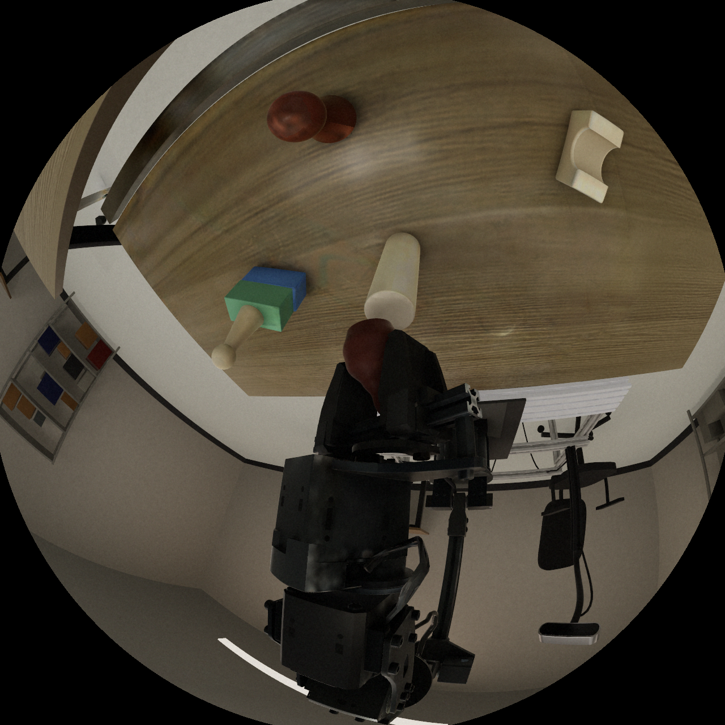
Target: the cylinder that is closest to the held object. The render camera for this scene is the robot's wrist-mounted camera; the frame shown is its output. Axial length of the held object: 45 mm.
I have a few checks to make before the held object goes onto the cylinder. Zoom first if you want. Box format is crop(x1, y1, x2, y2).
crop(310, 280, 440, 410)
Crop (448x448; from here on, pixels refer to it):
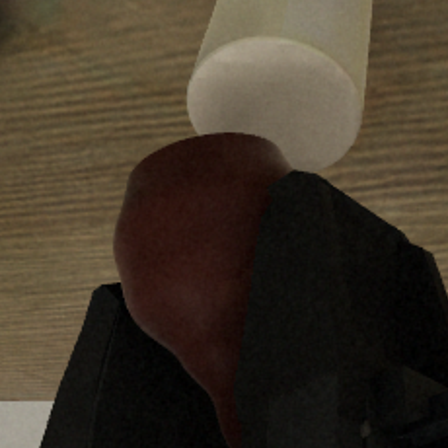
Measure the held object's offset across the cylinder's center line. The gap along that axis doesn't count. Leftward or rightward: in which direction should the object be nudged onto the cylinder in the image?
Rightward
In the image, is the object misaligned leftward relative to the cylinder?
Yes
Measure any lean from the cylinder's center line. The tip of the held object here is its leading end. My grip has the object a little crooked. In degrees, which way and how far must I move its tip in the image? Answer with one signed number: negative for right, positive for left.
-23.0°
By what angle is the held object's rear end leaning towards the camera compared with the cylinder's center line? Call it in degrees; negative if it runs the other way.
-15.4
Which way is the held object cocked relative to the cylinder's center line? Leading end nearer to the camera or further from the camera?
Nearer
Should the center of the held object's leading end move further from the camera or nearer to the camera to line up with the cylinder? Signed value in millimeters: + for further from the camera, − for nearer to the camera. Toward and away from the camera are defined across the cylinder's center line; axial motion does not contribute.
-4
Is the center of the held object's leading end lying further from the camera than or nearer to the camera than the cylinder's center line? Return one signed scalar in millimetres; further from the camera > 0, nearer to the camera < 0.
4
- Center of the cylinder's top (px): (272, 114)
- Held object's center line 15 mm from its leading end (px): (223, 262)
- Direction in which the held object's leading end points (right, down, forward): [-0.16, -0.91, 0.37]
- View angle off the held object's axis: 61.6°
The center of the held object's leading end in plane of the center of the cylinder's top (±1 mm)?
No
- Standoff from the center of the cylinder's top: 14 mm
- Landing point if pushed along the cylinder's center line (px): (221, 121)
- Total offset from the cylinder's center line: 9 mm
